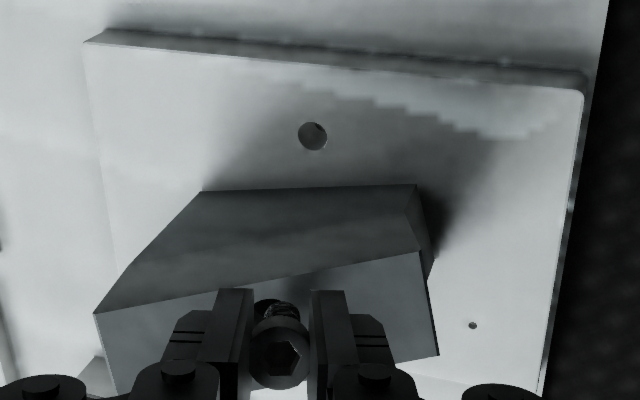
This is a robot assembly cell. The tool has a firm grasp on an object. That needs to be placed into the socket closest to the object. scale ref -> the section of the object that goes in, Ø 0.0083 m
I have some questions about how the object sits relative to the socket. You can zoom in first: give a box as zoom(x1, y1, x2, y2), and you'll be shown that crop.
zoom(200, 250, 350, 400)
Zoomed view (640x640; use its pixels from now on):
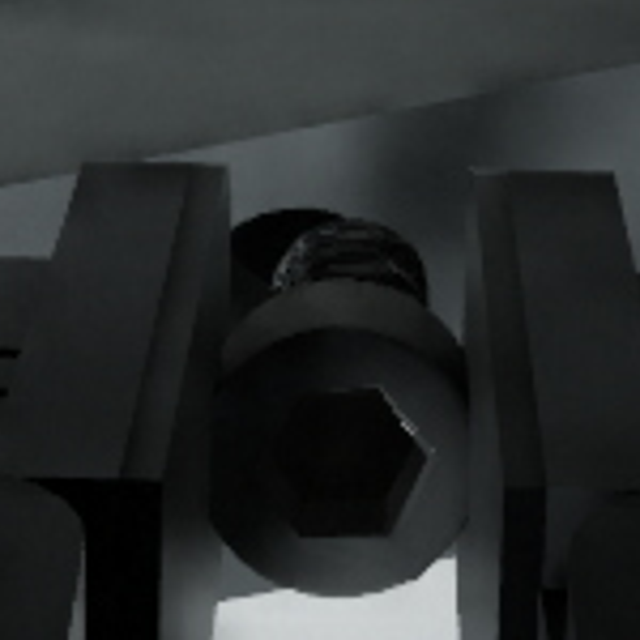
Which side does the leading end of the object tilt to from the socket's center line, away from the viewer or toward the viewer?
Away
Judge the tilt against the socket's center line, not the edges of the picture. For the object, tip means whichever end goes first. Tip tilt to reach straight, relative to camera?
6° toward the camera.
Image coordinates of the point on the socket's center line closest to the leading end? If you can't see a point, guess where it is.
x=297, y=334
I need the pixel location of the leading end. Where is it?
x=351, y=292
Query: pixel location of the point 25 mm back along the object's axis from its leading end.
x=339, y=441
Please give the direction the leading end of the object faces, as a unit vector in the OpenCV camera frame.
[-0.03, -0.12, 0.99]
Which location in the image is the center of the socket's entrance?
x=301, y=310
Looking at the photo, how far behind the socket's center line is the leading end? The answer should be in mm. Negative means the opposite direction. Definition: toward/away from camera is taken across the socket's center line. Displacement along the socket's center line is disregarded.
-2.8
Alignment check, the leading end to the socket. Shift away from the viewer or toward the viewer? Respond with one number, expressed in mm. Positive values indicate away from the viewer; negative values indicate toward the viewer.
+2.8
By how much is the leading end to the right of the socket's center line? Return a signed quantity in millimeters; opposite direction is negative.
+2.5
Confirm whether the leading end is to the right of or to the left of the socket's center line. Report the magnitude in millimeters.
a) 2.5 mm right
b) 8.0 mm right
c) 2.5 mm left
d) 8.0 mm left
a
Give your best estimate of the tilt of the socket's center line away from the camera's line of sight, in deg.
22°
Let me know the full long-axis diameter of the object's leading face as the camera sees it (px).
156 px
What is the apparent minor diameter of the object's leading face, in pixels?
150 px
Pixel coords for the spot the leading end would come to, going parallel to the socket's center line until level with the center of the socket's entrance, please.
x=353, y=268
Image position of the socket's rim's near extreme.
x=313, y=207
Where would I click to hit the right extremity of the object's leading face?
x=428, y=301
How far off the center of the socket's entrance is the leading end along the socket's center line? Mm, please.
3.4 mm
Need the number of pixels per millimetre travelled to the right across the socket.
18.3
